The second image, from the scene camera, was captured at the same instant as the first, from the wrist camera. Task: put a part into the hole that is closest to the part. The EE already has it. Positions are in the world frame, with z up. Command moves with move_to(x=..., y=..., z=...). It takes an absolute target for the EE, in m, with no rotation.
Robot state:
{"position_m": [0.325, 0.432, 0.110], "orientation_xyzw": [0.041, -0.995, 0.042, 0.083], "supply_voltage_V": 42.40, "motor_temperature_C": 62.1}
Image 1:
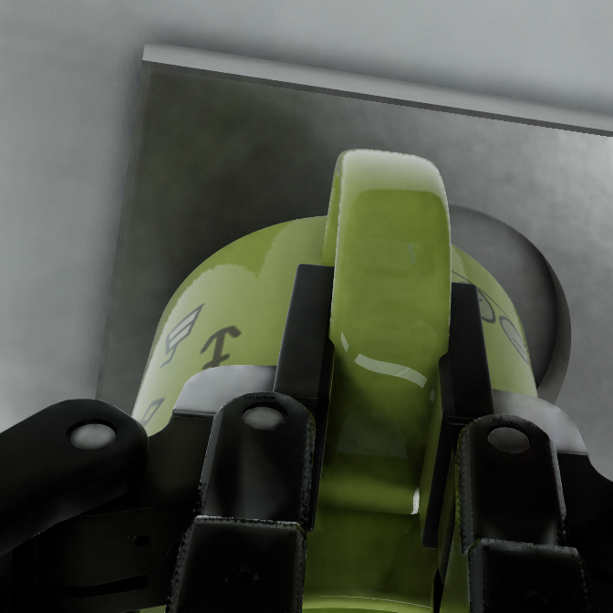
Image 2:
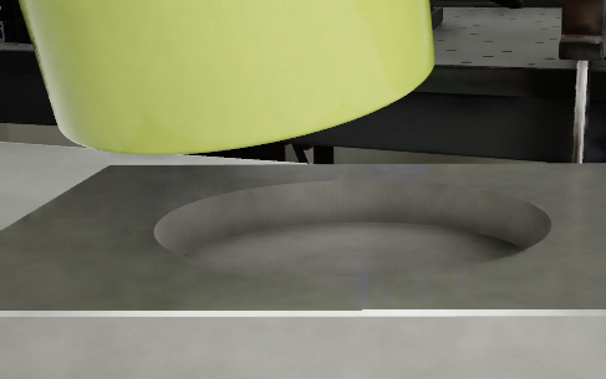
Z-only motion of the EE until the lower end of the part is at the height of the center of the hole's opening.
move_to(x=0.325, y=0.432, z=0.082)
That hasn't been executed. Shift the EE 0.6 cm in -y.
move_to(x=0.325, y=0.426, z=0.110)
